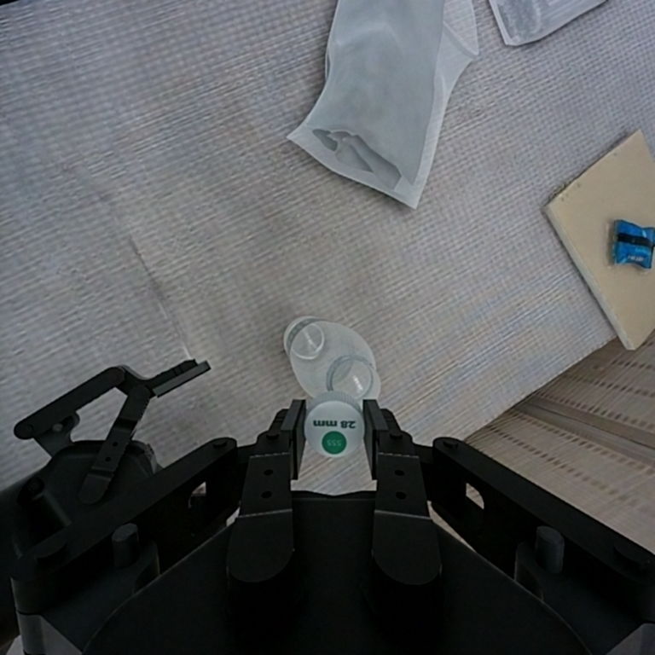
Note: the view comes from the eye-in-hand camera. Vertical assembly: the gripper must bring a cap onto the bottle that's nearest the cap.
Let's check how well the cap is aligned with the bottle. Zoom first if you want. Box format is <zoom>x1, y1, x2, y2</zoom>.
<zoom>210, 310, 400, 500</zoom>
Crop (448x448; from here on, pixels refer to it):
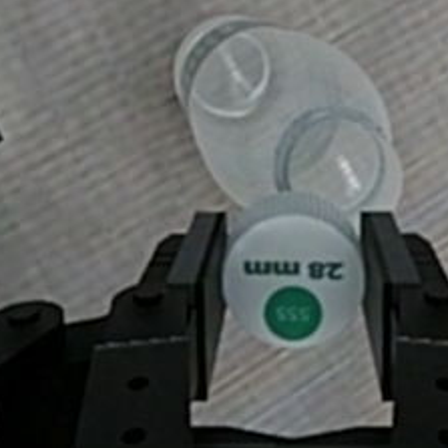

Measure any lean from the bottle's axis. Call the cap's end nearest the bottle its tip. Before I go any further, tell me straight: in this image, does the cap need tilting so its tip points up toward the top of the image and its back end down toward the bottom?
No

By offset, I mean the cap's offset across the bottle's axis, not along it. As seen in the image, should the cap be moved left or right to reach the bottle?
Right
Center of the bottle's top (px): (352, 182)

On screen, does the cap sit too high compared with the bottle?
No
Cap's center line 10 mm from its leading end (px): (293, 275)
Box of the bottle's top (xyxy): [299, 128, 403, 235]
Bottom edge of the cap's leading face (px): (293, 319)
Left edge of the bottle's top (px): (298, 185)
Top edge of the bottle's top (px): (352, 127)
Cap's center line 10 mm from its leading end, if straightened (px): (304, 271)
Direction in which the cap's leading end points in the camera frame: [0.02, -0.11, 0.99]

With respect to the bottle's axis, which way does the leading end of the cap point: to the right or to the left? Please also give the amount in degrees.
Right, 13 deg

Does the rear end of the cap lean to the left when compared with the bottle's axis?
Yes
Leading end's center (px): (293, 255)
